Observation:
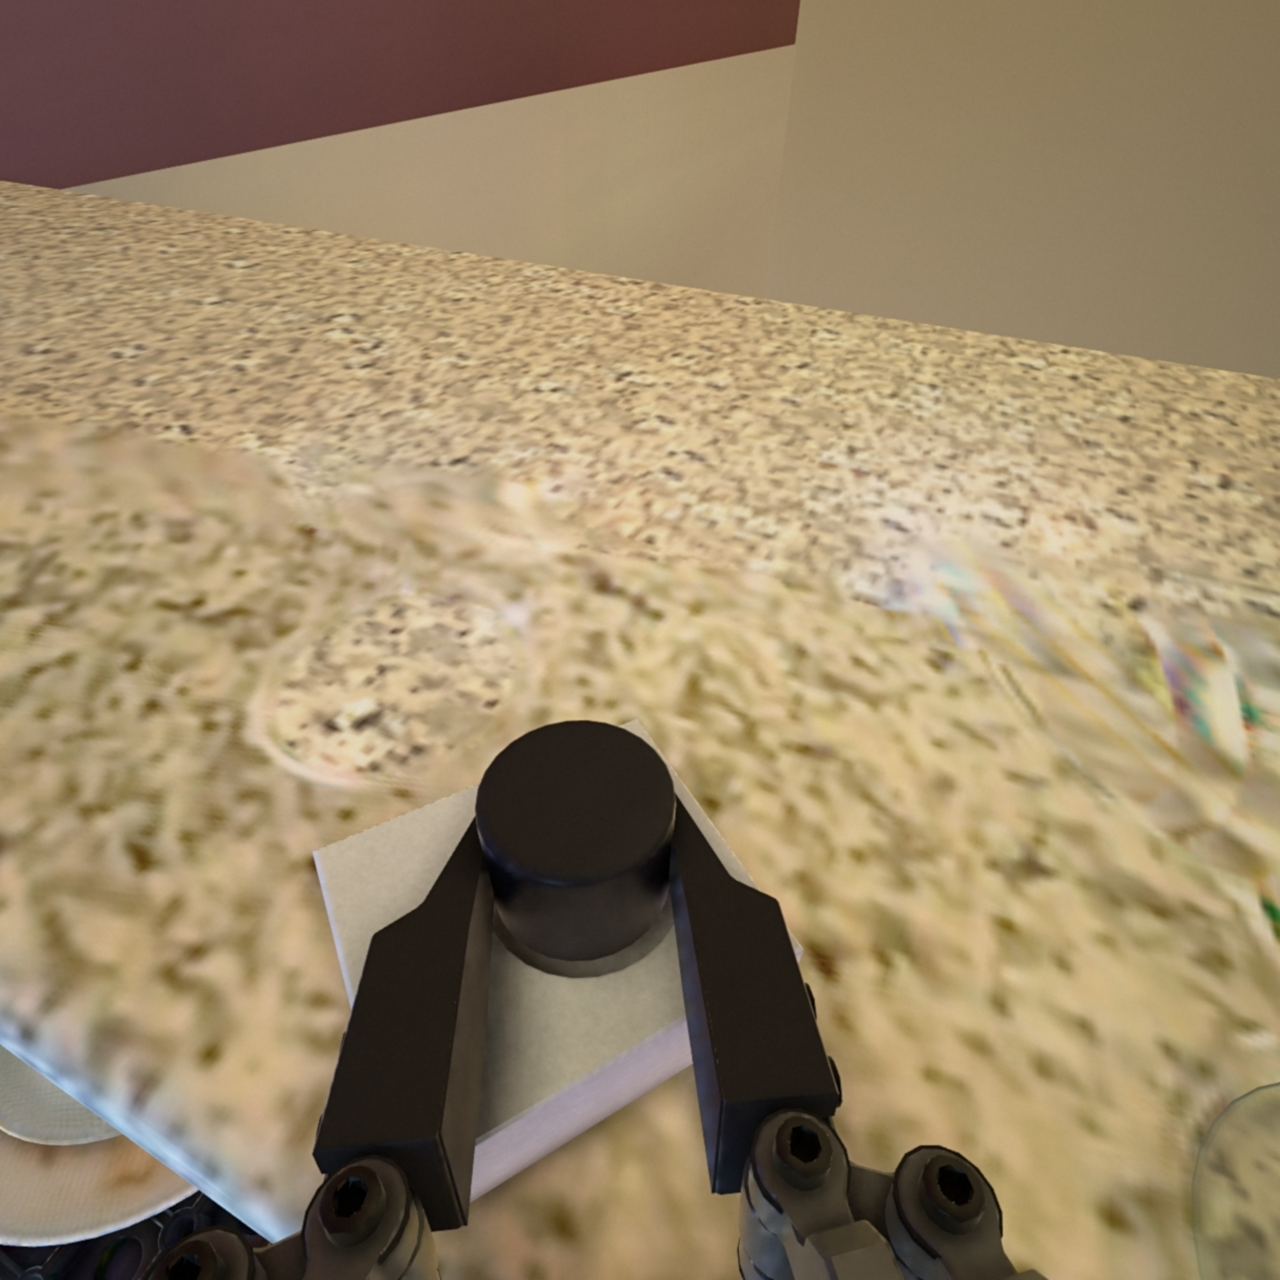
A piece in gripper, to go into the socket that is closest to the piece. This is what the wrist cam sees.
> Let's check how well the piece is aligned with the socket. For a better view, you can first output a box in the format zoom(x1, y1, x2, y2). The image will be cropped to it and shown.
zoom(470, 690, 830, 1050)
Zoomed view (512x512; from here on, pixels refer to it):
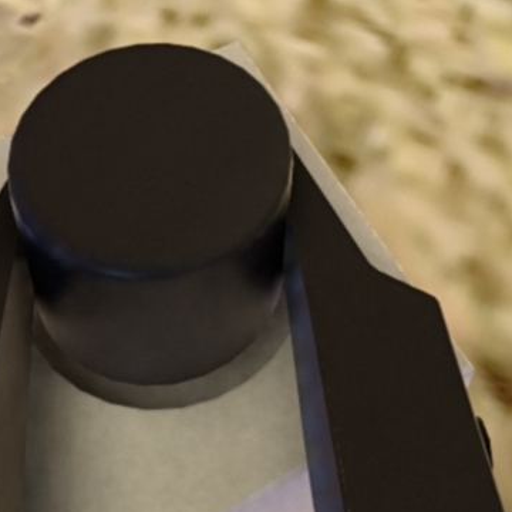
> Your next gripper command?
It's lined up and straight, so guide it straight in.
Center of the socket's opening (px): (163, 263)
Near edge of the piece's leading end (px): (168, 385)
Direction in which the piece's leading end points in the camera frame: [-0.01, 0.75, 0.66]
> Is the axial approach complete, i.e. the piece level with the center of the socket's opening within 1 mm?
Yes
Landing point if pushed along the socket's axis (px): (159, 264)
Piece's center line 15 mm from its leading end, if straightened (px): (153, 193)
